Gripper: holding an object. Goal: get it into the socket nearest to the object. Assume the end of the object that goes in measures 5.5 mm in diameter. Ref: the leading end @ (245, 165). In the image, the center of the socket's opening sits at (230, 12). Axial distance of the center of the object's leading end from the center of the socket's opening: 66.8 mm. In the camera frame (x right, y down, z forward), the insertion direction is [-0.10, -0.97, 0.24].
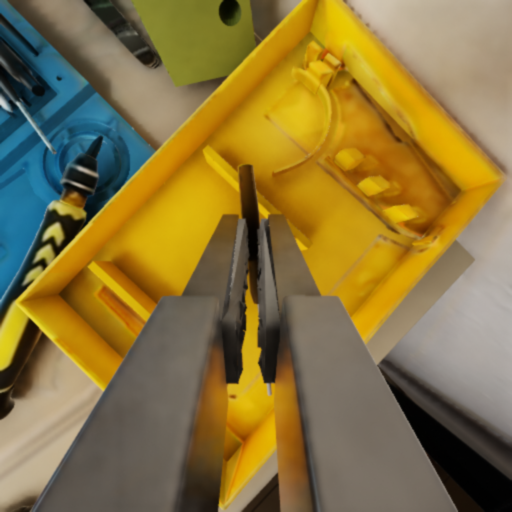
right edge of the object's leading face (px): (253, 164)
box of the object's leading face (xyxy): [237, 163, 252, 166]
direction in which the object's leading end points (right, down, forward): [-0.10, -0.98, -0.19]
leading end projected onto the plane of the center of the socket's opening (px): (228, 2)

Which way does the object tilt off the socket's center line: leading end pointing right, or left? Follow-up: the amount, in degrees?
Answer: 0 degrees

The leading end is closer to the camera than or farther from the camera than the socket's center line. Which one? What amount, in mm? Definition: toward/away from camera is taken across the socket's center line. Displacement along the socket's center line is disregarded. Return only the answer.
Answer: closer, 3 mm

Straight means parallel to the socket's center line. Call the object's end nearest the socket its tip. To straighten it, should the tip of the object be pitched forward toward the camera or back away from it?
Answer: The tip should be pitched back away from the camera.

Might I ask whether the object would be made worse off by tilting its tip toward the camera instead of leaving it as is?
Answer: Yes

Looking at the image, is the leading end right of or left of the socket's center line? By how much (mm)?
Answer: 0 mm
